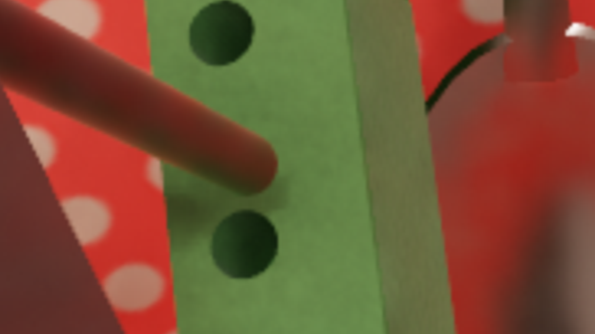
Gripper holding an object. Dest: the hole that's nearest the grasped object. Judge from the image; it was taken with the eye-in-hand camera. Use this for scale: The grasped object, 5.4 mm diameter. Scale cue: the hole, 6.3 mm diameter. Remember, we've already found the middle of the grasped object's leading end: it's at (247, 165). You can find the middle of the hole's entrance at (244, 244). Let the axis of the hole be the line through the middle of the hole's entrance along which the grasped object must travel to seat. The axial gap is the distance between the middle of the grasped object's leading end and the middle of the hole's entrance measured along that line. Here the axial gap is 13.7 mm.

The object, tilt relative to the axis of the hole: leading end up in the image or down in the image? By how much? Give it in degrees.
8° up
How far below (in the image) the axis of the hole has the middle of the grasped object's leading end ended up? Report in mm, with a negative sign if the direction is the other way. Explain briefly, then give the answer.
Leading end at (247, 165), hole at (244, 244)
Gap along the axis ≈ 13.7 mm
Pushed straight in, it lands at (295, 203)
Its miss has a component of 35.7 px up in the image
Scale that way ≈ 10.85 px/mm
Offset = 35.7 / 10.85 = 3.3 mm
Final answer: -3.3
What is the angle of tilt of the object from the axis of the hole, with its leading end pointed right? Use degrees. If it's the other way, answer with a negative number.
-3
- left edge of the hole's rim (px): (210, 248)
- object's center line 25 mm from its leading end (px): (166, 124)
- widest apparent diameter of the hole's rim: 71 px
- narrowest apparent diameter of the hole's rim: 65 px
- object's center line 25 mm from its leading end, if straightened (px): (146, 84)
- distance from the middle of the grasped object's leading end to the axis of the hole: 5.9 mm
